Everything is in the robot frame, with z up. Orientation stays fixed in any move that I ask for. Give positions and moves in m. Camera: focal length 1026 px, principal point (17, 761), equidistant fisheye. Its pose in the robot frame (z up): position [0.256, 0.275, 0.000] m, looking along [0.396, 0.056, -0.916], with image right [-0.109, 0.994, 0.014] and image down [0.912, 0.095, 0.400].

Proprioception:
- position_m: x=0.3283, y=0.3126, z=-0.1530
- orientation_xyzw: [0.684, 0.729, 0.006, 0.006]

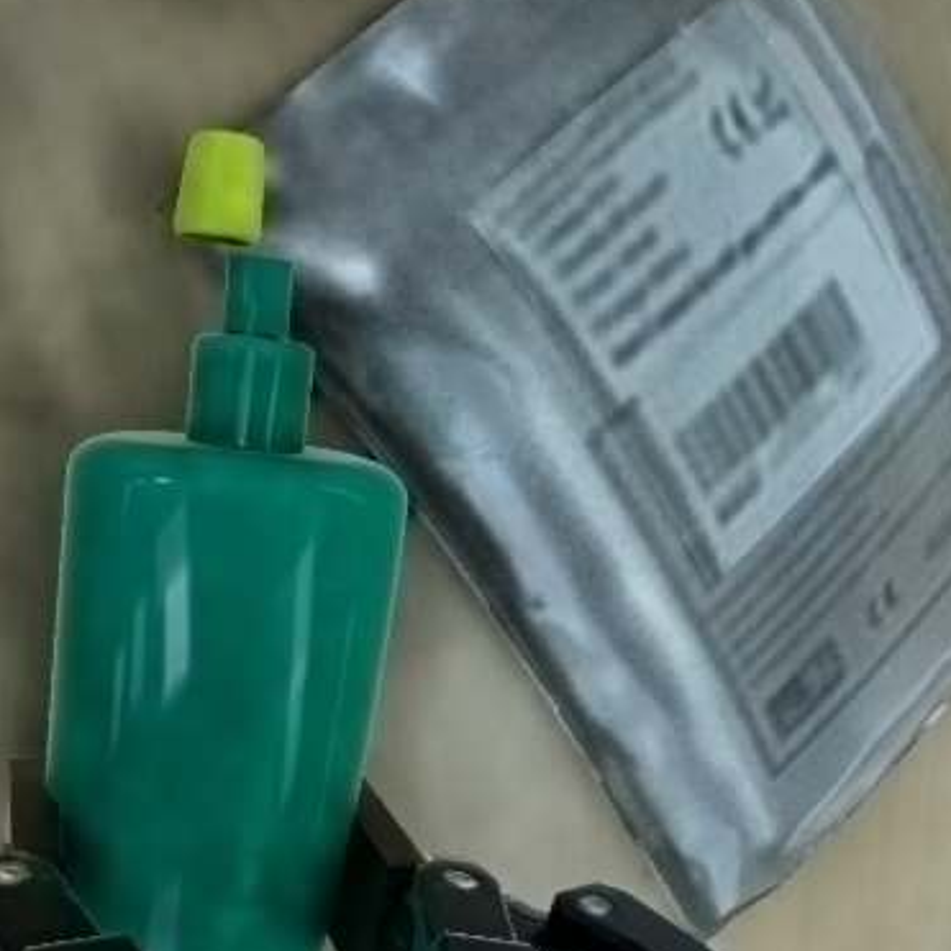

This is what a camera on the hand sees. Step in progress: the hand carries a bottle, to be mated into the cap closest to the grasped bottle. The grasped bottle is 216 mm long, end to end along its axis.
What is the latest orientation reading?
[0.684, 0.729, 0.006, 0.006]

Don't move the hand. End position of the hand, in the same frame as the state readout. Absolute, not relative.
x=0.3283, y=0.3126, z=-0.1530
